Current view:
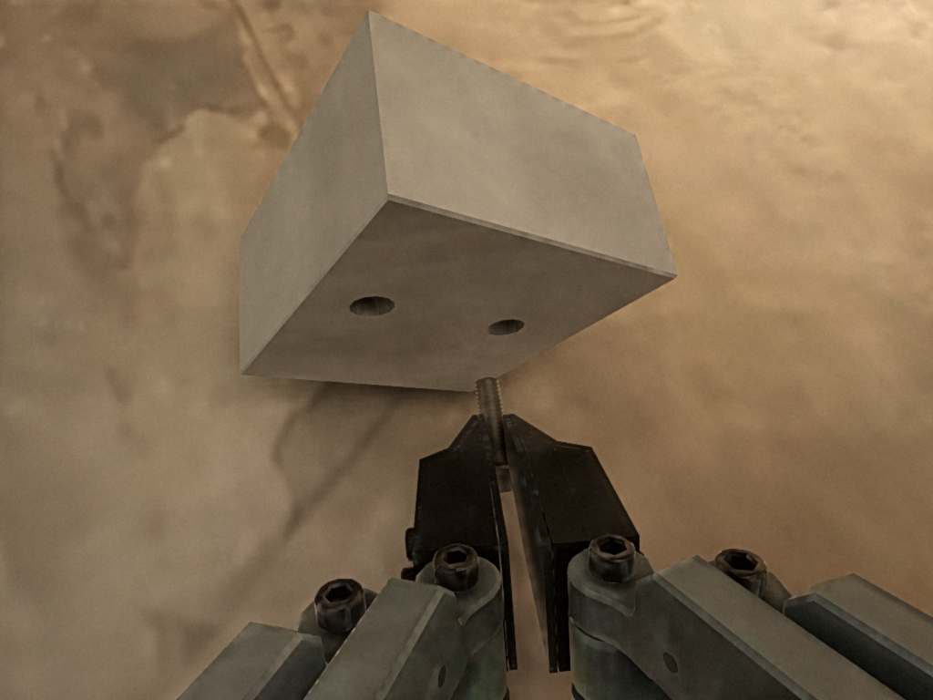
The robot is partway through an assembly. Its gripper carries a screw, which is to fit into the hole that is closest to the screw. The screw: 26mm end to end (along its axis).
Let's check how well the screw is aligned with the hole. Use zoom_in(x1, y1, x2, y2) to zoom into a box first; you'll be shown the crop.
zoom_in(340, 280, 620, 560)
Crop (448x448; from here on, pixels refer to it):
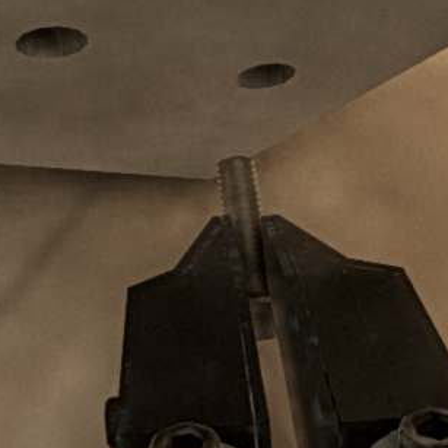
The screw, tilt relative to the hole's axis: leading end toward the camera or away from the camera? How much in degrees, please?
0°
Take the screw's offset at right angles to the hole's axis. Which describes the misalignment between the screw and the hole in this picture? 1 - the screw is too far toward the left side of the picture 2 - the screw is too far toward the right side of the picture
1
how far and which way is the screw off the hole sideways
6.4 mm left
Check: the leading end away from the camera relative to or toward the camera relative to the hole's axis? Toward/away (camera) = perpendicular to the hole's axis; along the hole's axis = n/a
Away
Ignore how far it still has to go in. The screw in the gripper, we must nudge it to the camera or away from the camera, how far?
To the camera, 3.7 mm.
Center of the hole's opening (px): (265,76)
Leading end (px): (234,161)
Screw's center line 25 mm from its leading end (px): (259,333)
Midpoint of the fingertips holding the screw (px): (244,228)
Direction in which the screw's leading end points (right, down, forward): [-0.13, -0.93, 0.35]
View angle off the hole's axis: 68°
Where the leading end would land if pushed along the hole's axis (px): (223,92)
